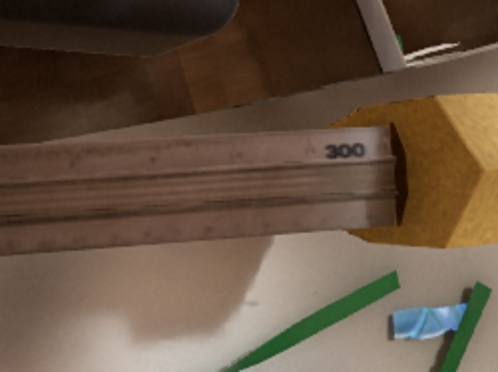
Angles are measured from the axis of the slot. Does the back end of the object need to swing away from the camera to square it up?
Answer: No
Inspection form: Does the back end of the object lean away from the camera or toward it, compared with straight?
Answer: The back end leans 4° away from the camera.
